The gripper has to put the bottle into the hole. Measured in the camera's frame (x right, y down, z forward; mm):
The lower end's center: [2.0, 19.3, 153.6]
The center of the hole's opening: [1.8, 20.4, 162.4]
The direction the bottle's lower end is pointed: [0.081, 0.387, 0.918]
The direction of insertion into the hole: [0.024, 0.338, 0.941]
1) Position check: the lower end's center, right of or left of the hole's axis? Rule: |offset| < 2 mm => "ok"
ok
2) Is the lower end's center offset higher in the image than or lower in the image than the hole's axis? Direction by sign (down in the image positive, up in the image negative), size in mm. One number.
+1.9
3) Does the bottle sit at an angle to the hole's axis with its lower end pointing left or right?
right
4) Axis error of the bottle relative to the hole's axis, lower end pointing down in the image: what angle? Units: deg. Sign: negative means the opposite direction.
+3
